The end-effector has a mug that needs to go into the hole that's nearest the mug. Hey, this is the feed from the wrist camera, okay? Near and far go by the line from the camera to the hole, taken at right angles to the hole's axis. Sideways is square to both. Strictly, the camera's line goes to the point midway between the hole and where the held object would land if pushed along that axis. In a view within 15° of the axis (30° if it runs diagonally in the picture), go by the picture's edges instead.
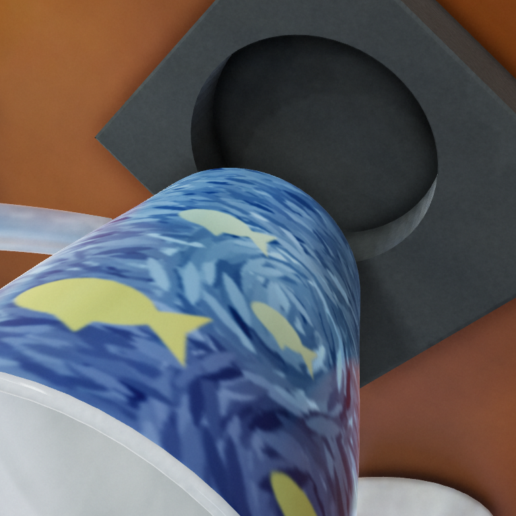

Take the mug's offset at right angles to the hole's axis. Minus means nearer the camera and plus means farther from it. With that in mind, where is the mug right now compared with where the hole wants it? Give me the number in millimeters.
+35.0 mm
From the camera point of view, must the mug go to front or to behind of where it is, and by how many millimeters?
To front, 35.0 mm
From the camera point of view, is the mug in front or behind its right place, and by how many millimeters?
Behind, 35.0 mm
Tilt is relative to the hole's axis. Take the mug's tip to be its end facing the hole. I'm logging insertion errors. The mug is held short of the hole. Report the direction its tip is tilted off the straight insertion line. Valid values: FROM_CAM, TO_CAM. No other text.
FROM_CAM
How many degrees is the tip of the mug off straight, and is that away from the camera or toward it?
5°, away from the camera
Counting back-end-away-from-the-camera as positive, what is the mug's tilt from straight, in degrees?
-5 degrees
